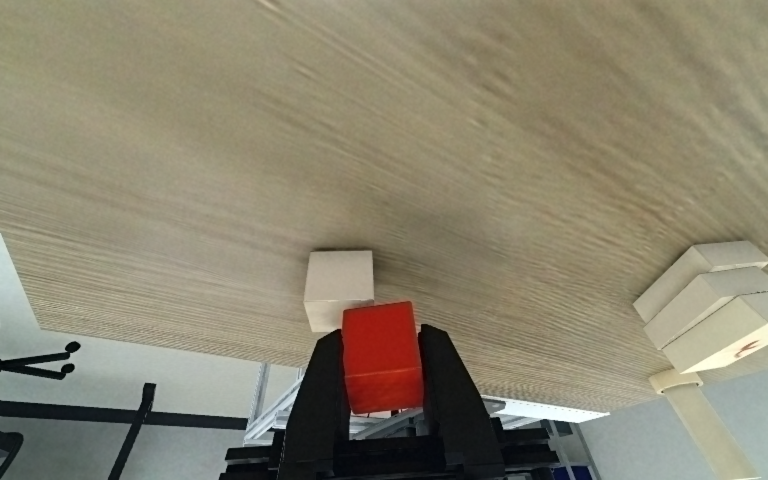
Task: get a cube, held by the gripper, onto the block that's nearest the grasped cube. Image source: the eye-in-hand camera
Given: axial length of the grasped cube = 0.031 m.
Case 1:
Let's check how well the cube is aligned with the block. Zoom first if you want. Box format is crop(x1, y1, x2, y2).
crop(270, 200, 520, 450)
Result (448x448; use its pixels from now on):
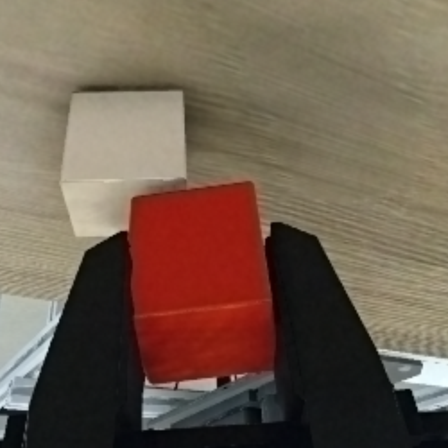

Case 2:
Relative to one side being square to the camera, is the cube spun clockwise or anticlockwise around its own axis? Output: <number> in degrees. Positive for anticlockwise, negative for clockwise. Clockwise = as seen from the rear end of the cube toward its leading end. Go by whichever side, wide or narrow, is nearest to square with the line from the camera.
7

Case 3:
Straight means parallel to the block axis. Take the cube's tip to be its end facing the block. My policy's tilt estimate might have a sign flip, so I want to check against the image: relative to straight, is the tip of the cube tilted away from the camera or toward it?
The tip is tilted away from the camera.

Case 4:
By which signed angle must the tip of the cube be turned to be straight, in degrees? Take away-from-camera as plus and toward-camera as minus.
-11°

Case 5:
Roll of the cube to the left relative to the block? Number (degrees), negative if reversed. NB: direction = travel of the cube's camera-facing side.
10

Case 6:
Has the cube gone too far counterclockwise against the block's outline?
Yes

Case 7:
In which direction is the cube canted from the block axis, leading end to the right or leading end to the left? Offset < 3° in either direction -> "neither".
neither
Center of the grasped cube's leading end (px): [200, 225]
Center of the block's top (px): [127, 210]
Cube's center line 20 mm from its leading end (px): [203, 299]
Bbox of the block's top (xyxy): [58, 178, 187, 238]
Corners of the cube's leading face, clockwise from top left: [129, 195], [253, 178], [263, 251], [153, 265]
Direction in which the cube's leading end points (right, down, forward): [-0.04, -0.60, 0.80]
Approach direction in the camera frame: [-0.05, -0.73, 0.68]
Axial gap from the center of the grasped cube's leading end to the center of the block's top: 5 mm
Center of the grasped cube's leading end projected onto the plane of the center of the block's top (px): [199, 206]
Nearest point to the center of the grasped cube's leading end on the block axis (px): [126, 229]
